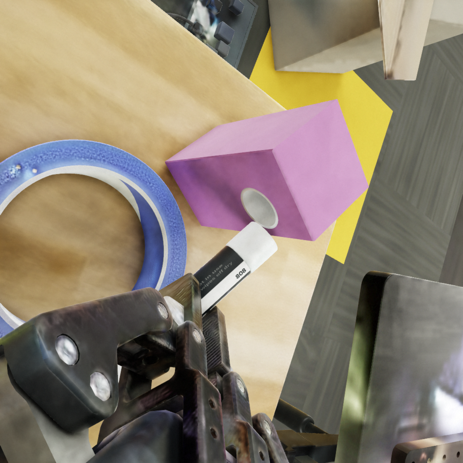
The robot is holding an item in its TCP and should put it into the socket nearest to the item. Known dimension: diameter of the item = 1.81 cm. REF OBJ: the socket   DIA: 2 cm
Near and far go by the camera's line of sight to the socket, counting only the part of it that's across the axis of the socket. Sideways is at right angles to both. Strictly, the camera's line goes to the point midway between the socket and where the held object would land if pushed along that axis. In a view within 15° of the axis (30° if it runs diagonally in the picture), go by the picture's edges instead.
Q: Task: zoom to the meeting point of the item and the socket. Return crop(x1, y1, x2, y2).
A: crop(170, 160, 340, 330)
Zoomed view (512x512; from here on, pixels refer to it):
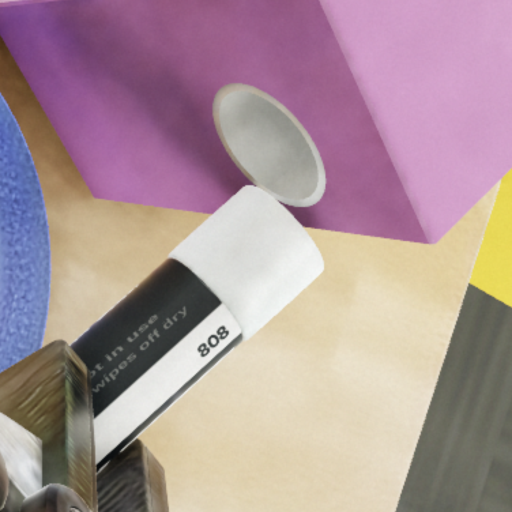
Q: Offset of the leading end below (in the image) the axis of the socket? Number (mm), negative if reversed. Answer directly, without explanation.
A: 11
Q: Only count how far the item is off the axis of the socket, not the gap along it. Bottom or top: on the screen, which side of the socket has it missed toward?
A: bottom
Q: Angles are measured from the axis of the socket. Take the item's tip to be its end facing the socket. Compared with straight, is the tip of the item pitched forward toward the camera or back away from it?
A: The tip is pitched forward toward the camera.
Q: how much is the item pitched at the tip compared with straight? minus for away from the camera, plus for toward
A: +14°
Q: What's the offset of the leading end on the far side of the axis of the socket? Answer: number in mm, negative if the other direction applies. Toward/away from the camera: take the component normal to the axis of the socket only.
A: 8
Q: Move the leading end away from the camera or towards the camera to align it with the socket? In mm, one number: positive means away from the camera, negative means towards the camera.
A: -8
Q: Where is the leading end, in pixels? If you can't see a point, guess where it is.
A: [284, 228]
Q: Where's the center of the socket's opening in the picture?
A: [267, 146]
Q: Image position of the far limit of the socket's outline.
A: [244, 168]
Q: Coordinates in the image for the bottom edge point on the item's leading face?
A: [322, 271]
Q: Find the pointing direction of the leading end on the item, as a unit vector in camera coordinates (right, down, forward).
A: [0.73, -0.65, 0.21]
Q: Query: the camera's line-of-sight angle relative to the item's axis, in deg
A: 75 degrees
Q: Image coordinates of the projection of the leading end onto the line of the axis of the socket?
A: [255, 157]
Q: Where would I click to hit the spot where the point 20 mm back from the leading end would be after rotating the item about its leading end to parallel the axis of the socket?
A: [197, 306]
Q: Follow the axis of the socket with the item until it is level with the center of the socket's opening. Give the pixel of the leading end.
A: [295, 217]
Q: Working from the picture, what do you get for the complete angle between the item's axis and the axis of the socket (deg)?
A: 14 degrees
